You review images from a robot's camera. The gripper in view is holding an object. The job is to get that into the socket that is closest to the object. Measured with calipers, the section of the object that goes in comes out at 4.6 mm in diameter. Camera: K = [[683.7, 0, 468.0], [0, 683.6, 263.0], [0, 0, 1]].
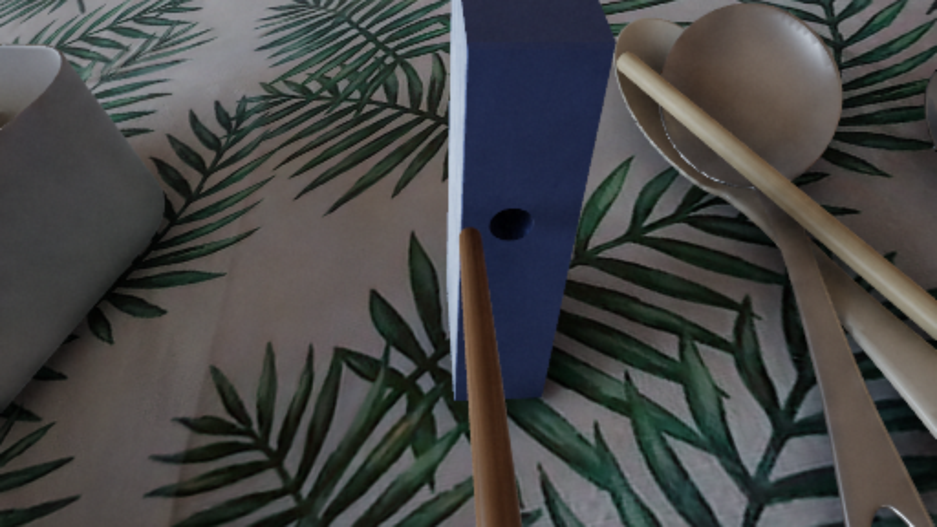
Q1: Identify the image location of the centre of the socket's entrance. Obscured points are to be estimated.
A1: (511, 224)
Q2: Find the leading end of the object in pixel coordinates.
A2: (469, 232)
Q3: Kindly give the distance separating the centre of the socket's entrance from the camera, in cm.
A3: 11.3 cm
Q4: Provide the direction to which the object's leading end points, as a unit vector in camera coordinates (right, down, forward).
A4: [-0.07, -0.74, 0.67]
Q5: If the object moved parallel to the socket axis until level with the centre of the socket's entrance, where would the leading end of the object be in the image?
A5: (468, 217)
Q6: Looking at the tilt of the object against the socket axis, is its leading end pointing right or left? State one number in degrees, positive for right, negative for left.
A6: 0
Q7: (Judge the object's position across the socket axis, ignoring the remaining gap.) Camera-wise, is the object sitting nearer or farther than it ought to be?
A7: nearer
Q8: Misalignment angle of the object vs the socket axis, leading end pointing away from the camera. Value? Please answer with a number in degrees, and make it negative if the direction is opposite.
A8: 0
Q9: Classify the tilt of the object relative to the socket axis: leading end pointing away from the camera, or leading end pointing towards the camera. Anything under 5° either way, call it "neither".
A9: neither
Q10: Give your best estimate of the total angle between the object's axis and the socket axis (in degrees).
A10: 0
